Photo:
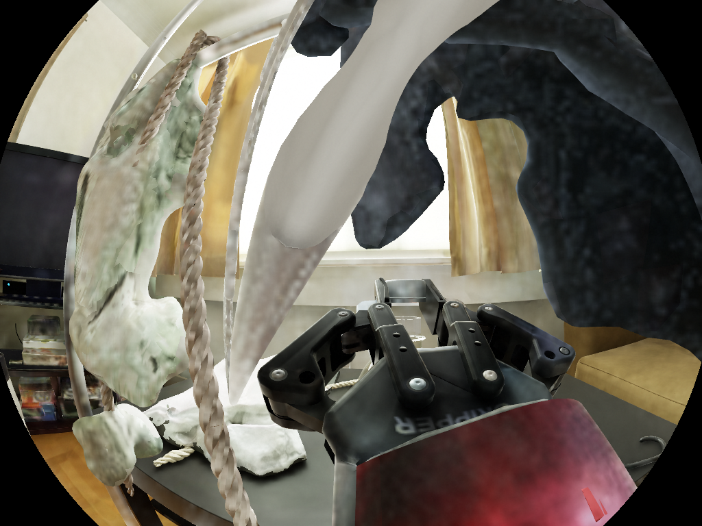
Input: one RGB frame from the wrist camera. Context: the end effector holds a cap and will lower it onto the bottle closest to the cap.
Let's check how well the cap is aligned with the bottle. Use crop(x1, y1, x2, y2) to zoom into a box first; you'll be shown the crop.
crop(350, 260, 450, 360)
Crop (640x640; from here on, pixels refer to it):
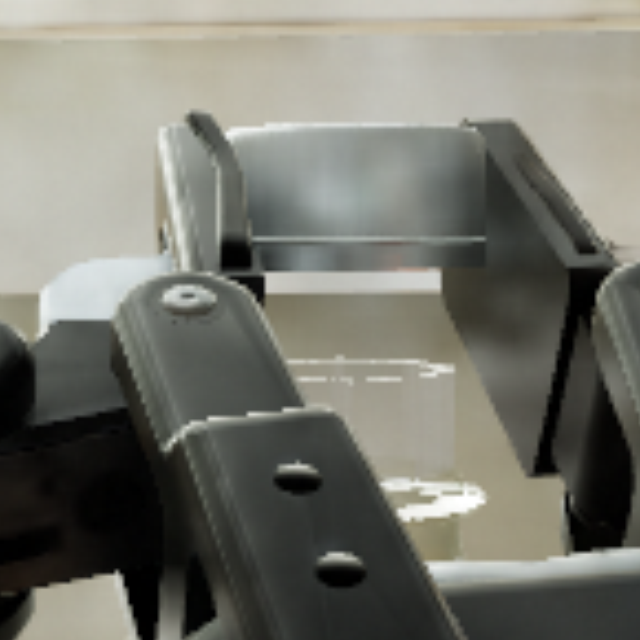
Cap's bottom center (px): x=348, y=267
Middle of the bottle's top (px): x=343, y=369
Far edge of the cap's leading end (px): x=348, y=263
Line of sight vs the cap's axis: 88°
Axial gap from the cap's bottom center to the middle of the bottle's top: 0.0108 m
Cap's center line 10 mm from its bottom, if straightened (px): x=349, y=170
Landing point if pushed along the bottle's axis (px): x=347, y=371
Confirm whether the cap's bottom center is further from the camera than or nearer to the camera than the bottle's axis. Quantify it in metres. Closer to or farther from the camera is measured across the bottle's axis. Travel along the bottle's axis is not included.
Unclear from this view: probably between 0.0090 m nearer and 0.0090 m further. I'd look again from closer, or from another side.
